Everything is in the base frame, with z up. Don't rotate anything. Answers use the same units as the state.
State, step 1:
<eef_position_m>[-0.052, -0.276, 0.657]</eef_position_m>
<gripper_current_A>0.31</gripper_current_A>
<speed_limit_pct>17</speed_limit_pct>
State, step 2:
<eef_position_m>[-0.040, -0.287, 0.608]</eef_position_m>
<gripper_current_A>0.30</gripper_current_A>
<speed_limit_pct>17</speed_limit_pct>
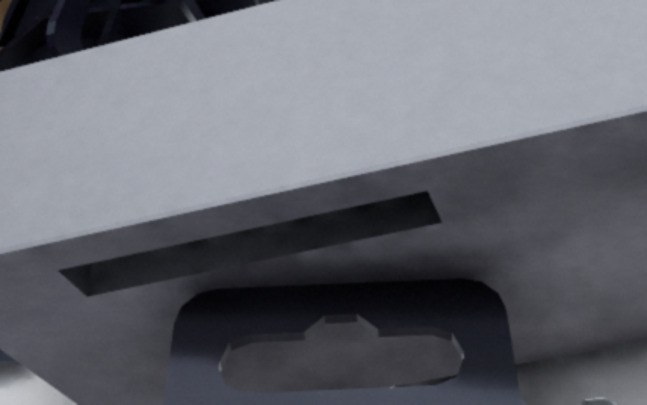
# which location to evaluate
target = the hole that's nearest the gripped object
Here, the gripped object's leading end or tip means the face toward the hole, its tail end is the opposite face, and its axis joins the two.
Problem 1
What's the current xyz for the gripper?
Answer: [-0.040, -0.287, 0.608]
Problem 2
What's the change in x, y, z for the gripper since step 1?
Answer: [0.012, -0.011, -0.049]
